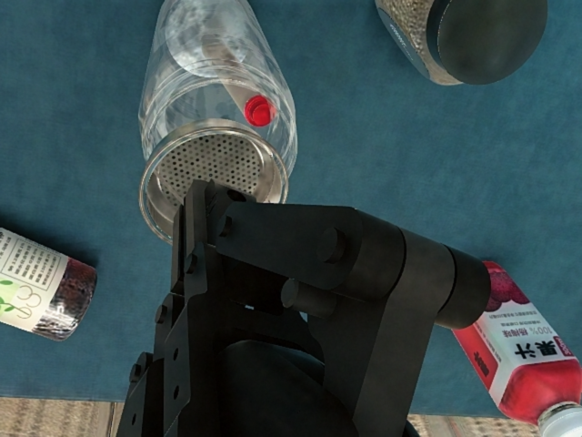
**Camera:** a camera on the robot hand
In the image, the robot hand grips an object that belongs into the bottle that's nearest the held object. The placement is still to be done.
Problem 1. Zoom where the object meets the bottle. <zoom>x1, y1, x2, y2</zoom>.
<zoom>10, 20, 350, 360</zoom>
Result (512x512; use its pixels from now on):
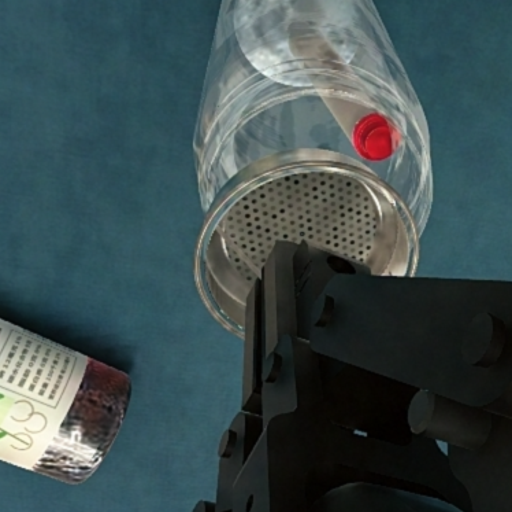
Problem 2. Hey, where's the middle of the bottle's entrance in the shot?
[319, 198]
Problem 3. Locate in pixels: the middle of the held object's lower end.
[301, 232]
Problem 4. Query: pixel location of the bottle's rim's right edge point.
[423, 190]
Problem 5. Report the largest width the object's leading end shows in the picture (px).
185 px
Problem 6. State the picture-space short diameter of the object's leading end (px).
156 px
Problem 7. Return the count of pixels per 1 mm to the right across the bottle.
3.9
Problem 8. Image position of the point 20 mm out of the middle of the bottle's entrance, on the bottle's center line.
[324, 236]
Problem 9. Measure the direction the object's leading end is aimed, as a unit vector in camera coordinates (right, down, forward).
[-0.27, -0.59, 0.76]
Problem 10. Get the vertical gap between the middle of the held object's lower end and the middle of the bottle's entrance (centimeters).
1.58 cm
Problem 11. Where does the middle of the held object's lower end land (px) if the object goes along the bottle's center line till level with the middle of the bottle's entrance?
[299, 203]
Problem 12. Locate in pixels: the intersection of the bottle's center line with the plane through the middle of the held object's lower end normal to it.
[323, 228]
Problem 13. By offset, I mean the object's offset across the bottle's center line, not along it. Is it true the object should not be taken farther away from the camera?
Yes
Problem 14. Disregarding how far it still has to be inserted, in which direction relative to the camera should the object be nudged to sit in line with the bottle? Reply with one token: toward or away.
toward
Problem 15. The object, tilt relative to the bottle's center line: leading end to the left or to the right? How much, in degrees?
Left, 6 degrees
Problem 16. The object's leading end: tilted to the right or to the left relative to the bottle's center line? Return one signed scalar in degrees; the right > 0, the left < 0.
-6
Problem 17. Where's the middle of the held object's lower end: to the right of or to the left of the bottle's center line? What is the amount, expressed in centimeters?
Left, 0.52 cm
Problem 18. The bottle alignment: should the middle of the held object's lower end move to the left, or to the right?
Right
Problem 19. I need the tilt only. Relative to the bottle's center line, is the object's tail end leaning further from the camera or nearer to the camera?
Further
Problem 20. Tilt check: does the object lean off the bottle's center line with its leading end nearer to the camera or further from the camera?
Nearer
